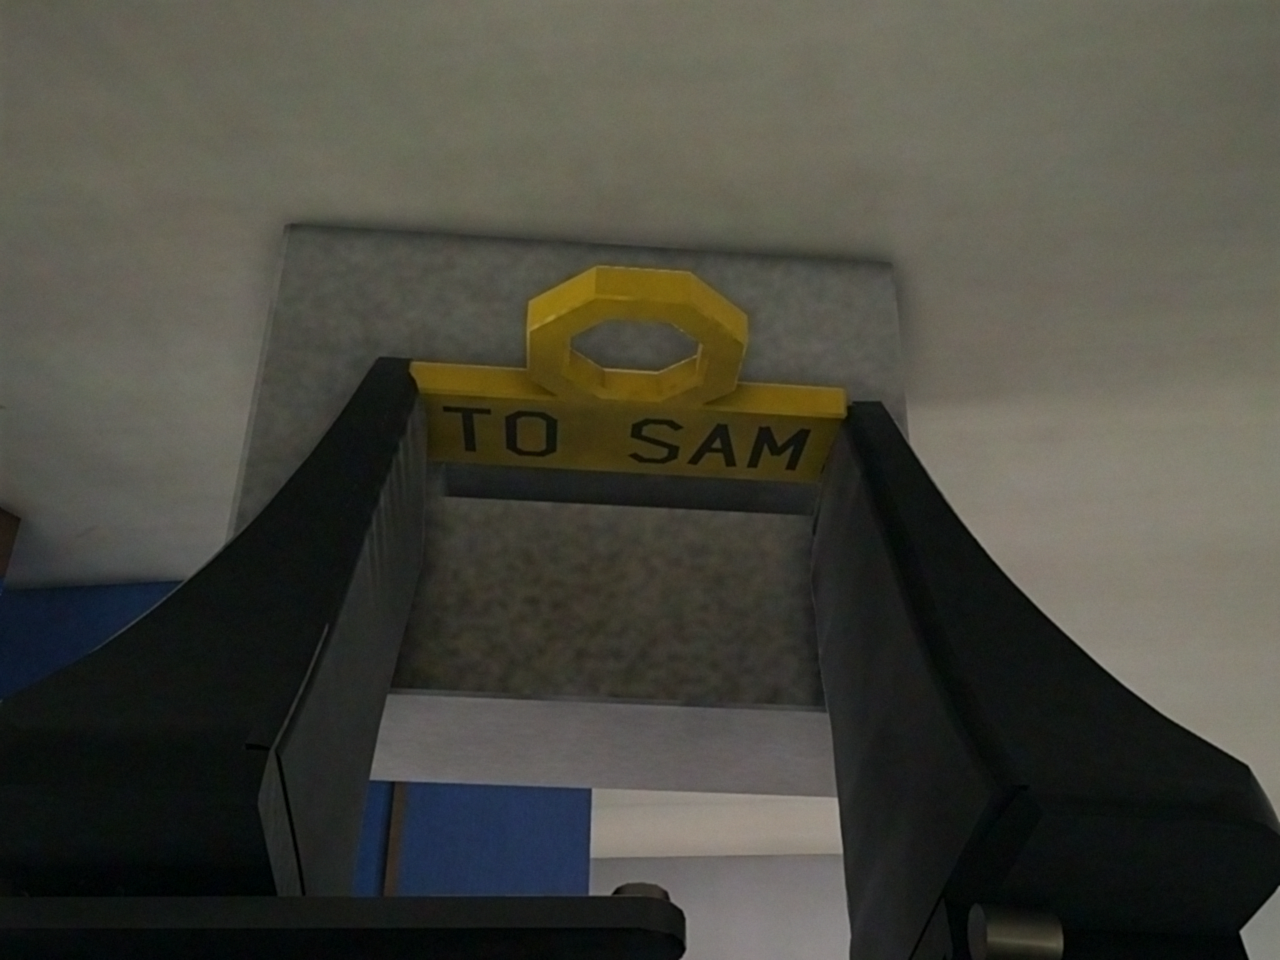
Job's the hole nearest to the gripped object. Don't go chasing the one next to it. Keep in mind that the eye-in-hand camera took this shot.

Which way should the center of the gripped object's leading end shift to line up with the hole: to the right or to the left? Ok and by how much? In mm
2.6 mm right
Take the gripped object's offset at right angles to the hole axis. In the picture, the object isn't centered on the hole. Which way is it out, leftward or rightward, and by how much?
Leftward, 2.6 mm
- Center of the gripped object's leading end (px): (620, 459)
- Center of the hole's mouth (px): (636, 489)
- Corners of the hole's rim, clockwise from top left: (441, 462), (828, 482), (830, 516), (438, 496)
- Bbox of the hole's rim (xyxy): [438, 462, 830, 516]
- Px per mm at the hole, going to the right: 7.6
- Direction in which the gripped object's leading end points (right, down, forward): [-0.07, 0.46, 0.89]
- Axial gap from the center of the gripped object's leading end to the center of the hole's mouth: 7.5 mm
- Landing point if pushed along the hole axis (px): (616, 486)
